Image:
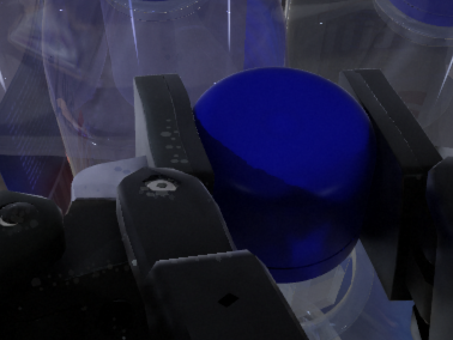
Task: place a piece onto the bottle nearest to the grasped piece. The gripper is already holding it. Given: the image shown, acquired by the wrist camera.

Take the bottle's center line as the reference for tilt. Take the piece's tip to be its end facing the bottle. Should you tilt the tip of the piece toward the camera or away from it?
away

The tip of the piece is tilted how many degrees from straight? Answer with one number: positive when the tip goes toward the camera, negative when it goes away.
+16.4°

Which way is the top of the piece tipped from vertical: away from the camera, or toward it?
away

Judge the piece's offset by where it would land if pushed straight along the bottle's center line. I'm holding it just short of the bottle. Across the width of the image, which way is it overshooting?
To the left.

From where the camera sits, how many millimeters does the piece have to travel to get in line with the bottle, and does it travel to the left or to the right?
3.3 mm, to the right

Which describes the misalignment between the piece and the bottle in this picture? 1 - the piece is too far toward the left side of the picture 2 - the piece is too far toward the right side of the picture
1
